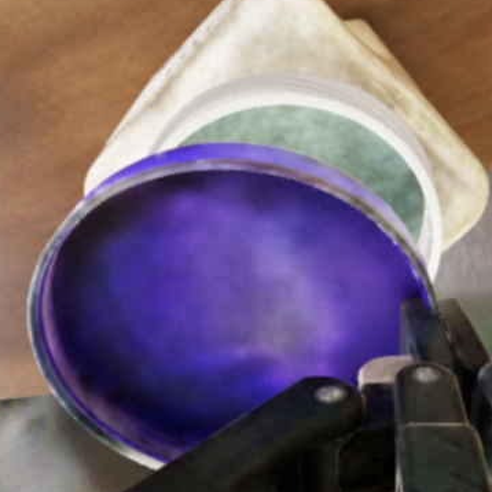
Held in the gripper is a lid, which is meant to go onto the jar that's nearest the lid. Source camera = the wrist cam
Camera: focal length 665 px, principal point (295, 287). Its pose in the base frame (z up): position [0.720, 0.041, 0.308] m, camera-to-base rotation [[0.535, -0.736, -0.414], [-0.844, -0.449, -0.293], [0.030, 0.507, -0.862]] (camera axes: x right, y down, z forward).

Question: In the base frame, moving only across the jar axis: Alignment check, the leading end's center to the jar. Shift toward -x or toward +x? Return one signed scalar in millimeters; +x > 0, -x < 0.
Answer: 18
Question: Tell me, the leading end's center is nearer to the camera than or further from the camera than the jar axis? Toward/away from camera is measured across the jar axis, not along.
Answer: further
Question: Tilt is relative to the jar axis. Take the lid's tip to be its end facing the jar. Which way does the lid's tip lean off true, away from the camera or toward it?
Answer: Toward
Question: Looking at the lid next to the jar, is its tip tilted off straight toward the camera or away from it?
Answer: Its tip is tilted off toward the camera.
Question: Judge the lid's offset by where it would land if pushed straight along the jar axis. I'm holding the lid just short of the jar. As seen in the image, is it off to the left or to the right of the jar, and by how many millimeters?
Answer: To the left, 12 mm
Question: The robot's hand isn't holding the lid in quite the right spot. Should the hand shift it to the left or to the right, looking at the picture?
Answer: It should shift it to the right.
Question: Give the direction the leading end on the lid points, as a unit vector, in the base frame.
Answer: [0.11, -0.02, -0.99]
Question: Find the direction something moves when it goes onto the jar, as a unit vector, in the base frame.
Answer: [0.00, 0.00, -1.00]
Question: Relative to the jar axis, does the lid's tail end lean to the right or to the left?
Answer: left
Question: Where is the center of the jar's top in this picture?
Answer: (285, 253)
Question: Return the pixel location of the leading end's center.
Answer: (238, 320)
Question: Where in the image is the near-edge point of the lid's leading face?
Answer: (237, 137)
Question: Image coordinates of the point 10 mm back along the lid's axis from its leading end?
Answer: (234, 345)
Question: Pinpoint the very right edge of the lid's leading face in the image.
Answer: (432, 333)
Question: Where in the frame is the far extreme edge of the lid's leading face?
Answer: (240, 450)
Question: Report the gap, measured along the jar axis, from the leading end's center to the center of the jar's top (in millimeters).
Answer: 11
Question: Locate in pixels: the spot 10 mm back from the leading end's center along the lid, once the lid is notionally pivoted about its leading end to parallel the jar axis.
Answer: (237, 342)
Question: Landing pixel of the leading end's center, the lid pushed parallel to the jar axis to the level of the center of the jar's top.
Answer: (240, 297)
